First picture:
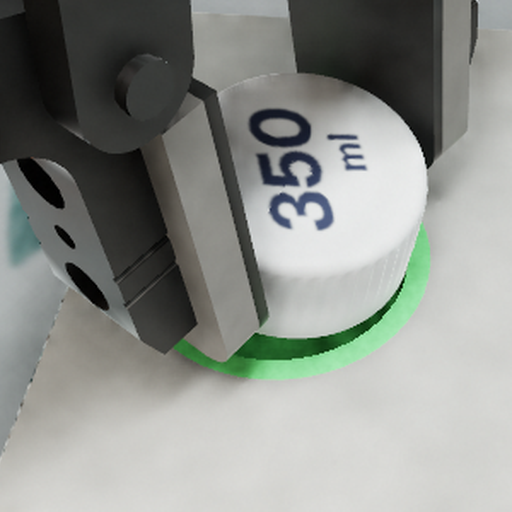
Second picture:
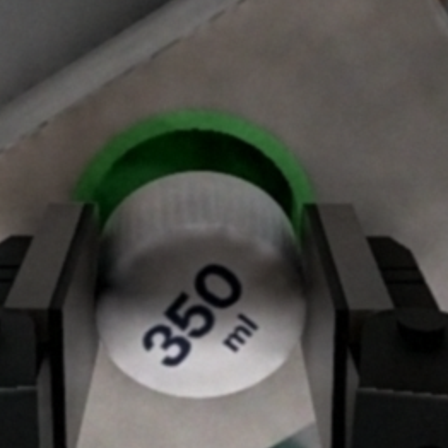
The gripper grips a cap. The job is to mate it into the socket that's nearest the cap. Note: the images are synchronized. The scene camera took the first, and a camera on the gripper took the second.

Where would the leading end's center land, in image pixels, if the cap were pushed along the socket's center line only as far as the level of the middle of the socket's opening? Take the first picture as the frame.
(293, 261)

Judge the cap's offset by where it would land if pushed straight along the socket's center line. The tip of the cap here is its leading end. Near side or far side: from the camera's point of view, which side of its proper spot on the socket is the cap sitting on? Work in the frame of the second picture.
Far side

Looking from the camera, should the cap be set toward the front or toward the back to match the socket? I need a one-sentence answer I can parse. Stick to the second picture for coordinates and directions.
It should be set toward the front.

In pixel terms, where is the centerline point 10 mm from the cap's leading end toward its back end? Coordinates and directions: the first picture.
(297, 187)

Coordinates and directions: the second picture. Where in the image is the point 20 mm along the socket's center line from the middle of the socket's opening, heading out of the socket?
(198, 289)

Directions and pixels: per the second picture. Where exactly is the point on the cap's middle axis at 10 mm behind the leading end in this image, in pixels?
(200, 298)

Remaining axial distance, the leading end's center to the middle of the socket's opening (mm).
5.0 mm

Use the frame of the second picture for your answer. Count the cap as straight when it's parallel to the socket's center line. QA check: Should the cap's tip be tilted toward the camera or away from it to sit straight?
The tip should be tilted 11° away from the camera.

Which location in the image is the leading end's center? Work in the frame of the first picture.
(291, 235)

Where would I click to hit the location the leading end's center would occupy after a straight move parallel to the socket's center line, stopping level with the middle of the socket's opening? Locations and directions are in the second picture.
(195, 242)

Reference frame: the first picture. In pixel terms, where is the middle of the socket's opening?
(280, 256)

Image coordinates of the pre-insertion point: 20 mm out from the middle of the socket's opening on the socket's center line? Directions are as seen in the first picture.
(268, 143)

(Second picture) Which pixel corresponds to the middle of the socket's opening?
(193, 230)

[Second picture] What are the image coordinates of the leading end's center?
(197, 256)

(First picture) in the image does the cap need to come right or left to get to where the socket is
left

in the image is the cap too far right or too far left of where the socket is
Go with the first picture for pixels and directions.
too far right
